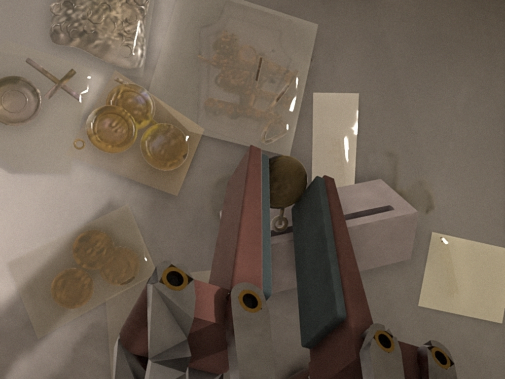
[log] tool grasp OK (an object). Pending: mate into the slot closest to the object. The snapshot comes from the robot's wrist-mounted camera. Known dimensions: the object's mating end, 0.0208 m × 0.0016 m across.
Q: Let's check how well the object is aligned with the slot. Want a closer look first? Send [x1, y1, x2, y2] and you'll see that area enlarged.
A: [210, 120, 360, 270]
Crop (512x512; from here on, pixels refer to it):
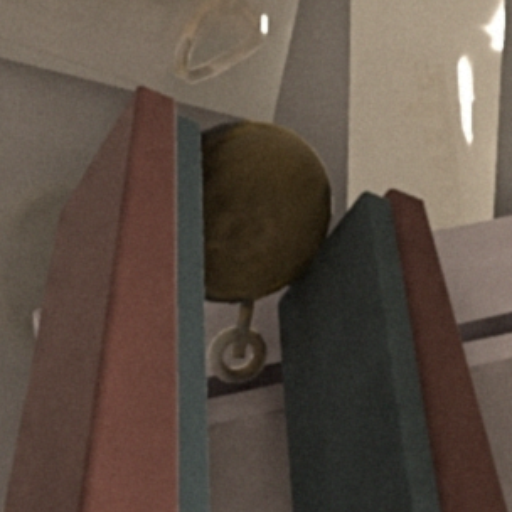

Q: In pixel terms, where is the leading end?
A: (237, 381)

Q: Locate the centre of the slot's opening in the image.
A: (242, 380)

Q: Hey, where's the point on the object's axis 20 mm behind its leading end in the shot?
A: (239, 220)

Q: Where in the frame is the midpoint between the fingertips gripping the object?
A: (240, 227)

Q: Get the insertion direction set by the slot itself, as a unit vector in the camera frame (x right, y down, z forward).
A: [0.03, 0.86, 0.51]

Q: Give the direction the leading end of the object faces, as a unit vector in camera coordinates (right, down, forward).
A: [0.01, 0.92, 0.40]

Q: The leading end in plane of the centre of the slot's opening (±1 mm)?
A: Yes

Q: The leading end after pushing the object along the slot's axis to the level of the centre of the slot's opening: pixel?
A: (237, 382)

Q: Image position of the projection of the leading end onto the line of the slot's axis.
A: (242, 379)

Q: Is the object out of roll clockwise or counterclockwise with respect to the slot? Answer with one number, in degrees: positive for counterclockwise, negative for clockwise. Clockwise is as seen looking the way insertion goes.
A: -9

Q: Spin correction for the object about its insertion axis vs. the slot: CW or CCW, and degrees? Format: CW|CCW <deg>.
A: CCW 9

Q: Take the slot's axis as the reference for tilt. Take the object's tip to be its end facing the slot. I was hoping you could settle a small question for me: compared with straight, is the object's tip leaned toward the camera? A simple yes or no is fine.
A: Yes

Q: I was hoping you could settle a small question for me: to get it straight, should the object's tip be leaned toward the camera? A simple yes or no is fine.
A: No

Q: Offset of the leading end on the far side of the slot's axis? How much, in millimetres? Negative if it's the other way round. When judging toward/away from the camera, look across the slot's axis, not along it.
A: -0.4
